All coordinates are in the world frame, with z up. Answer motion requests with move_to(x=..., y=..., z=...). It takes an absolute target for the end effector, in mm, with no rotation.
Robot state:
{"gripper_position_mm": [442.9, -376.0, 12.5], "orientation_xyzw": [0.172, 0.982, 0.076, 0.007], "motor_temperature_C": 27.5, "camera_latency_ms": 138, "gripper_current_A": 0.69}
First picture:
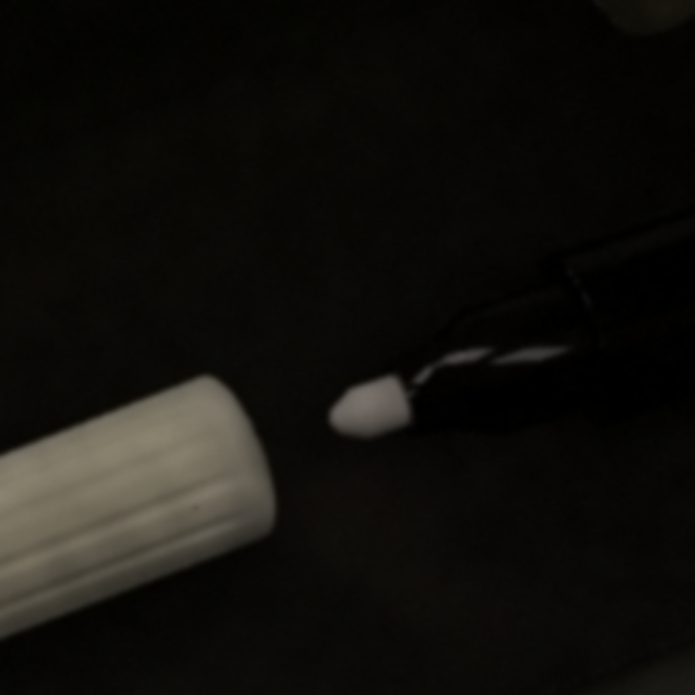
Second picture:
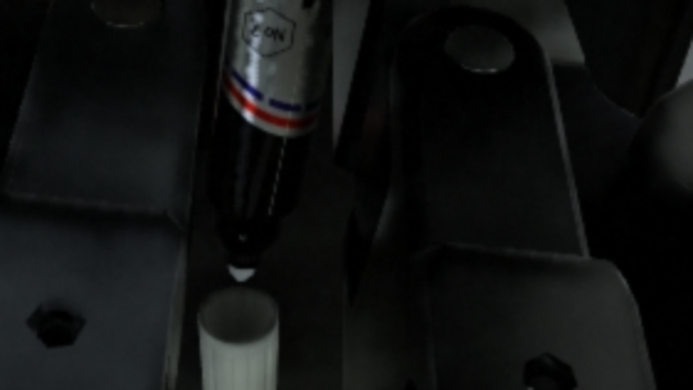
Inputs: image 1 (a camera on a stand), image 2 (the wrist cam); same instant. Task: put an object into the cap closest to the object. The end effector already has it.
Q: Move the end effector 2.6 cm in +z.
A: move_to(x=442.9, y=-376.0, z=38.5)
